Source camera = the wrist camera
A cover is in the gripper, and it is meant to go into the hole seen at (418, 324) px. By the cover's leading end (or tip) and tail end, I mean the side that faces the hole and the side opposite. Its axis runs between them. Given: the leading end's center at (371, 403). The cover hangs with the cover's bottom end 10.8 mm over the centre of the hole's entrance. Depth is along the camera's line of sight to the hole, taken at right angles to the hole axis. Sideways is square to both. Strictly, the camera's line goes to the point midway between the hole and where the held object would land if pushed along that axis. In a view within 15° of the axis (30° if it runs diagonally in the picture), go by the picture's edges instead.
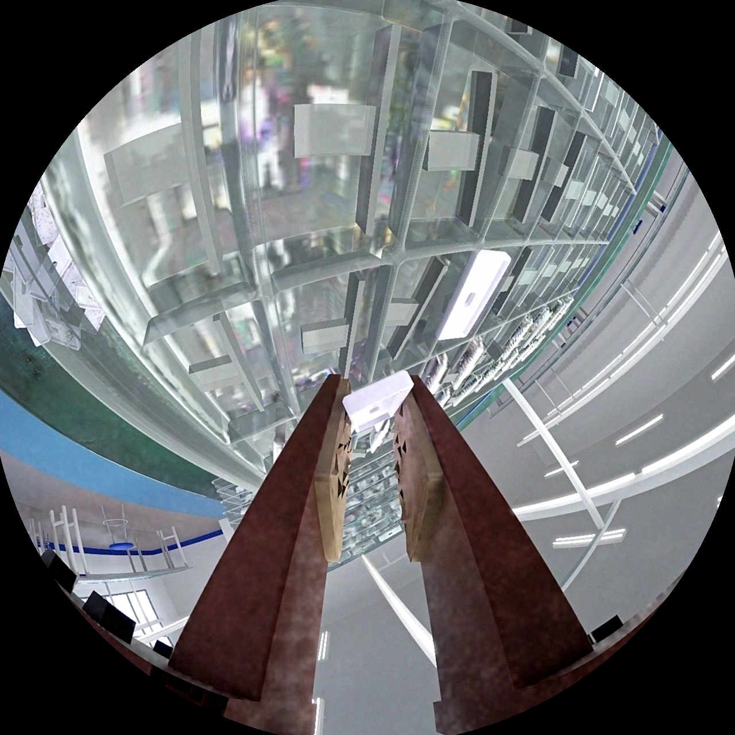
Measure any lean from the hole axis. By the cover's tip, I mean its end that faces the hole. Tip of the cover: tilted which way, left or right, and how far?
7.2° to the right
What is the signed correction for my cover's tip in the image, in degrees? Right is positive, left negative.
-7.2°
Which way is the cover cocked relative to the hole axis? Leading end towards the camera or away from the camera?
towards
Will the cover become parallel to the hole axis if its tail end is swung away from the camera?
no
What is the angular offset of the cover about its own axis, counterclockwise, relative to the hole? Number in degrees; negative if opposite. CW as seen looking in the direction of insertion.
12.4
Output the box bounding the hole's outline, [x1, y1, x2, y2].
[372, 251, 475, 382]
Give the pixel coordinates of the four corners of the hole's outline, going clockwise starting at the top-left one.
(401, 262), (475, 251), (427, 357), (372, 382)
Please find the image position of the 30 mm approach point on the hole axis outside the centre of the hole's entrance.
(495, 420)
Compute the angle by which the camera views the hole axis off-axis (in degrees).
62.9
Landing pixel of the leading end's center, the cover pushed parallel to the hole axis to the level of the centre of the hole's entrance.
(349, 368)
